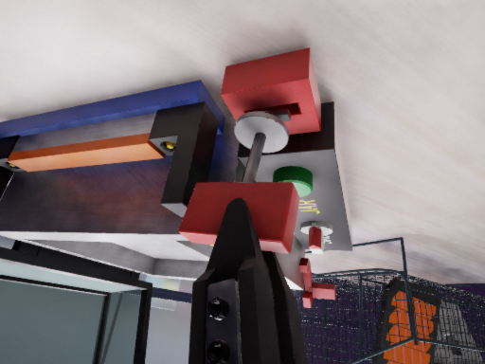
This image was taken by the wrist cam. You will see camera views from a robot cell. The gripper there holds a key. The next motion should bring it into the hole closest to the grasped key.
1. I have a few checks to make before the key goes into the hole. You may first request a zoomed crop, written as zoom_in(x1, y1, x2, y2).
zoom_in(170, 10, 360, 200)
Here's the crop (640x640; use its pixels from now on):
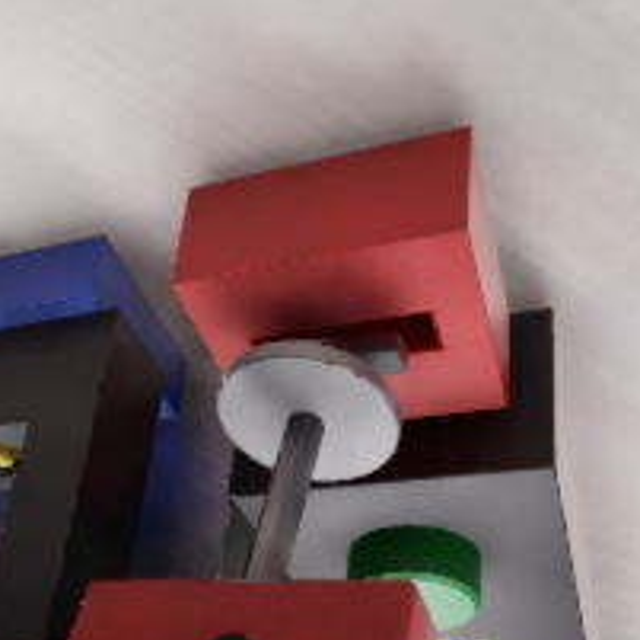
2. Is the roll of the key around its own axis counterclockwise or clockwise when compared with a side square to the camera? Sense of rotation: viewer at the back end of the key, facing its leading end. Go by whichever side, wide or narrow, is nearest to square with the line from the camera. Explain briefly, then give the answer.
Across its leading end, its midline runs from (255, 353) to (405, 336)
Square to the camera, that would run from (250, 324) to (405, 366)
So it's rolled about 29° counterclockwise
Final answer: counterclockwise
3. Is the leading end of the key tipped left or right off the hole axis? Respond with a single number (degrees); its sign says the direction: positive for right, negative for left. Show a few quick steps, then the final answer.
Leading end at (327, 345)
30 mm back along its center line: (282, 511)
If it were straight, that would be at (309, 525)
The difference has a component of 27.8 px left
At about 7.55 px/mm, that's 27.8 / 7.55 = 3.7 mm
Its back end leans asin(3.7 / 30) = 7° that way, so its leading end points right
Final answer: 7
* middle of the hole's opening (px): (345, 344)
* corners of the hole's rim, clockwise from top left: (252, 341), (430, 313), (441, 348), (270, 372)
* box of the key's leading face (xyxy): [250, 324, 409, 364]
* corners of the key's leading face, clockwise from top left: (250, 343), (401, 324), (409, 348), (261, 364)
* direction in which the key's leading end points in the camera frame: [0.24, -0.84, 0.49]
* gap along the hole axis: 2.1 mm
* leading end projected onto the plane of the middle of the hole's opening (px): (329, 334)
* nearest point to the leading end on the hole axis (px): (344, 355)
